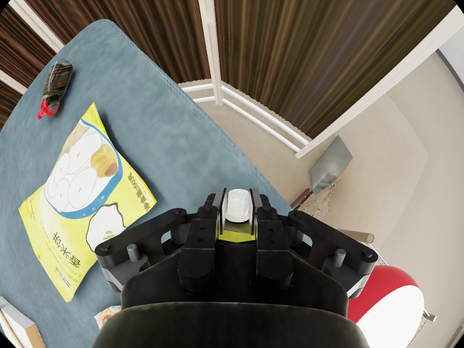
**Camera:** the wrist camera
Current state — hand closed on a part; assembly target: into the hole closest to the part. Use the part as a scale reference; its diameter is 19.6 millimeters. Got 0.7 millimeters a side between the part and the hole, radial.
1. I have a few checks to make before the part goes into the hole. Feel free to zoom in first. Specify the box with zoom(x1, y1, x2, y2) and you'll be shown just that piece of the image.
zoom(180, 160, 280, 260)
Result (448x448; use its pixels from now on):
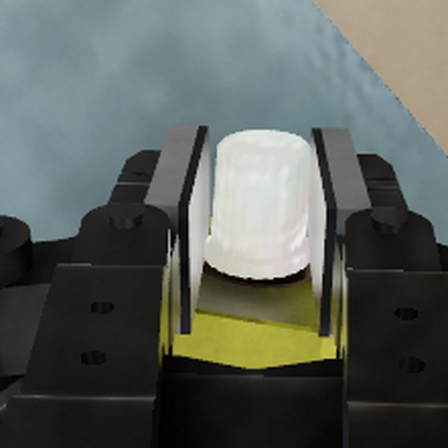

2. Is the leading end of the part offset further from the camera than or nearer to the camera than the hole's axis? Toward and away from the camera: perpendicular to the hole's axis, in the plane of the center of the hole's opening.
Nearer

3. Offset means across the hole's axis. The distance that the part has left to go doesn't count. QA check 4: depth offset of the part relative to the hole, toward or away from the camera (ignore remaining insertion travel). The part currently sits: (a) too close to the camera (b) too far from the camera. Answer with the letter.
a

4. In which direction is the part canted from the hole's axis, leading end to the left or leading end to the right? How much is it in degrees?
Right, 5°

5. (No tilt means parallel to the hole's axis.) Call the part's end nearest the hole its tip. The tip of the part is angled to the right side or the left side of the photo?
It is angled to the right side.

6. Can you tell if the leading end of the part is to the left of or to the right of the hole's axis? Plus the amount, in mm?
0 mm

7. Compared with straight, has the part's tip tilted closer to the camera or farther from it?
Farther from the camera.

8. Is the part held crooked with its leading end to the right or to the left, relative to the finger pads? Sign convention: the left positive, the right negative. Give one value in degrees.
0

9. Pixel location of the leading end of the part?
[257, 258]

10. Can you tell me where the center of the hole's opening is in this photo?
[254, 264]

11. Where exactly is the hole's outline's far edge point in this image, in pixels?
[256, 246]

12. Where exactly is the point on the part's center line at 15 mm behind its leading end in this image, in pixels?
[259, 181]

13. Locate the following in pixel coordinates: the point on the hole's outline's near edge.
[251, 284]

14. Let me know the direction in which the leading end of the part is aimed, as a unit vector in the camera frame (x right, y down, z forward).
[-0.02, 0.98, 0.19]

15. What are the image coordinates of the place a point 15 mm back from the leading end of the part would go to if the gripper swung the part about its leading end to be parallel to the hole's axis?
[267, 180]

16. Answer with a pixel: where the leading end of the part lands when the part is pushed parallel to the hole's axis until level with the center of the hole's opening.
[254, 278]
